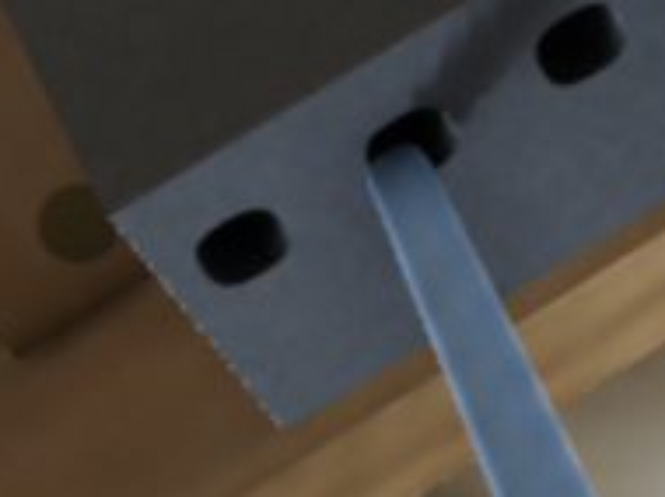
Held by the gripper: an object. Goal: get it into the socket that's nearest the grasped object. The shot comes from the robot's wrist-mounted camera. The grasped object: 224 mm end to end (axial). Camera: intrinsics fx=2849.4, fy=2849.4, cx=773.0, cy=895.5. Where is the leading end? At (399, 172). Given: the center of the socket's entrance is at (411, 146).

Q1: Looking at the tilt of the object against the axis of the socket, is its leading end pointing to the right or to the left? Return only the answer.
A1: Right

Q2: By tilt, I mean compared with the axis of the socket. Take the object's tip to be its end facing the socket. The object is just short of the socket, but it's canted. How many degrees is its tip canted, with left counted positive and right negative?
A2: -2°

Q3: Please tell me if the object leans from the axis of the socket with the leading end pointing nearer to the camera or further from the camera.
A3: Further
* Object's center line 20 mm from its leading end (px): (451, 288)
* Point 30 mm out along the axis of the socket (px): (572, 430)
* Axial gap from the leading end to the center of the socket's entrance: 1.6 mm
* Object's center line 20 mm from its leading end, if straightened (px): (504, 359)
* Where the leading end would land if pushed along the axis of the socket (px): (391, 158)
